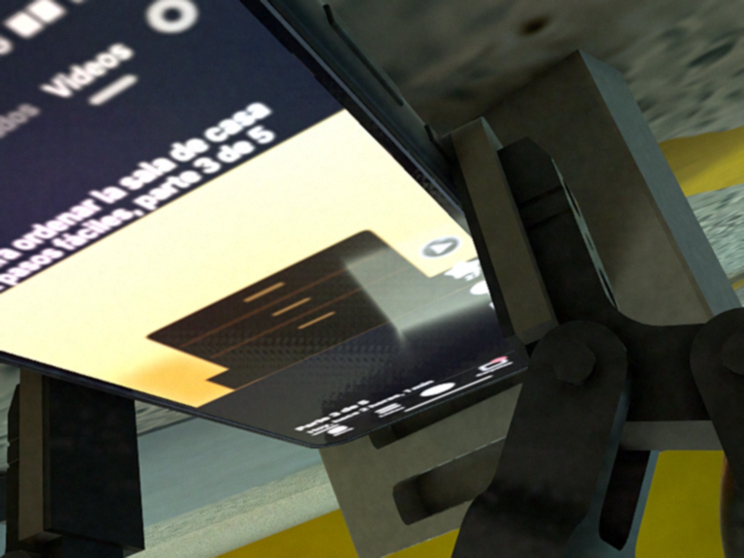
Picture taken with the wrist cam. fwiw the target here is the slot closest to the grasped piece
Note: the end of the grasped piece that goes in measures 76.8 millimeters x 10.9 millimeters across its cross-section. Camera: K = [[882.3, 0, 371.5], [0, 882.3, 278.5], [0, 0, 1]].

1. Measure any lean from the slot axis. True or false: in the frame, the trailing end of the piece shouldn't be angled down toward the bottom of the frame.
False
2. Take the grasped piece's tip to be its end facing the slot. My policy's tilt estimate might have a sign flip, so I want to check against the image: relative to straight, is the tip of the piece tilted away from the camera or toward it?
The tip is tilted away from the camera.
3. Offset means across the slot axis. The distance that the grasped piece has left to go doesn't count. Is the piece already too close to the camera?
No
